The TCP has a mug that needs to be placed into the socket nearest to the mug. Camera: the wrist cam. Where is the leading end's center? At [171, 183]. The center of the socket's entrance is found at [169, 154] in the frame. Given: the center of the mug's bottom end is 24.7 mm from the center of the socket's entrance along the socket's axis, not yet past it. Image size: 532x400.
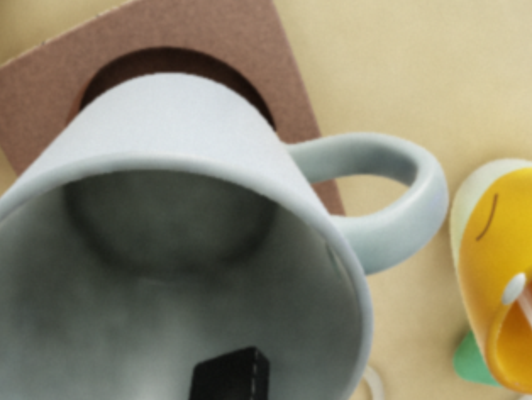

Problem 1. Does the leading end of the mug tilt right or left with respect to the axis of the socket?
left

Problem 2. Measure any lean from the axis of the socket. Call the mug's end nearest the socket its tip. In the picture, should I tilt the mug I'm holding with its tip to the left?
No

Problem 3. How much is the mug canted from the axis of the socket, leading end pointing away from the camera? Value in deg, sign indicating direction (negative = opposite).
3.3

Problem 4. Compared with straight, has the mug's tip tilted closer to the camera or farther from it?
Farther from the camera.
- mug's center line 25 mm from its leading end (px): [168, 216]
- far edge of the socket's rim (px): [143, 241]
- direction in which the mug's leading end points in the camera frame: [0.02, -0.52, 0.85]
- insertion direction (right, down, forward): [0.10, -0.55, 0.83]
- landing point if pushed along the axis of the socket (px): [179, 155]
